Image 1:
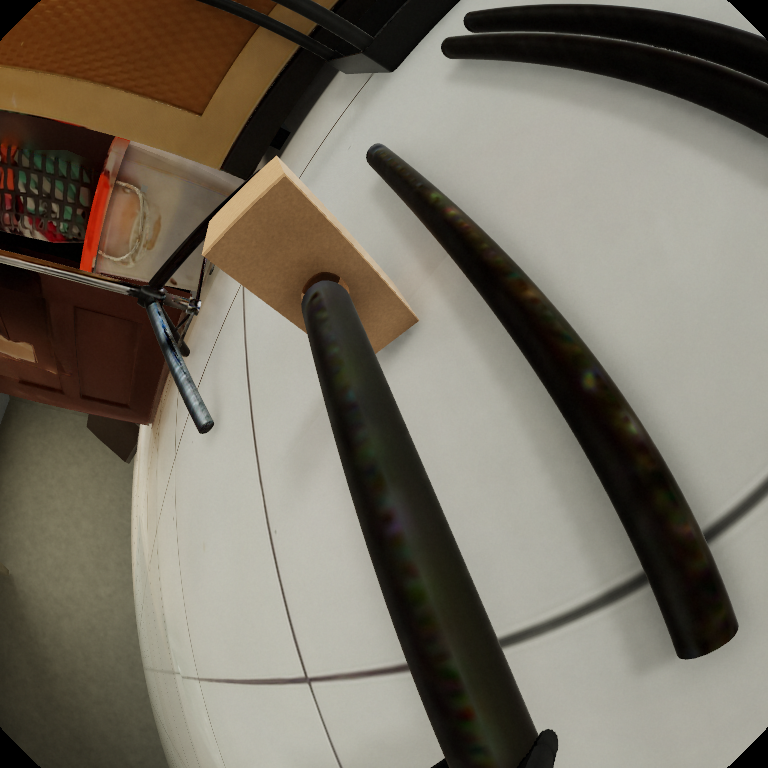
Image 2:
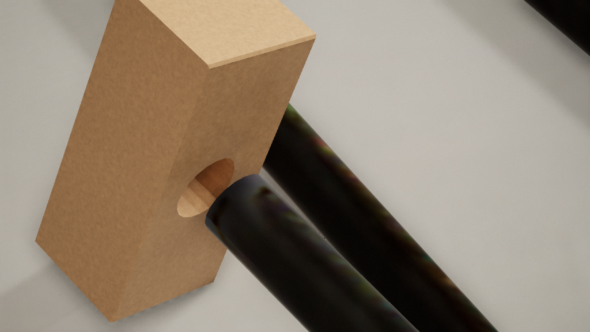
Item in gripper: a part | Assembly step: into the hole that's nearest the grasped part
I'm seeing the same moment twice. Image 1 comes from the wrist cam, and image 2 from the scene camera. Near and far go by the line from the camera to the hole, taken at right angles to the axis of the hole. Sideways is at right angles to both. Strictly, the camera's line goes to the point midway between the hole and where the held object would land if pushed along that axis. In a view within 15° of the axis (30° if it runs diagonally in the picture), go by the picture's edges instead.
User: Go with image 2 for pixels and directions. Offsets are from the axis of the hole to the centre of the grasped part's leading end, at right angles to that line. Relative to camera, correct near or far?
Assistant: Far
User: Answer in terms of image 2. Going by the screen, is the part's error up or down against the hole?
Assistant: The error is up on the screen.
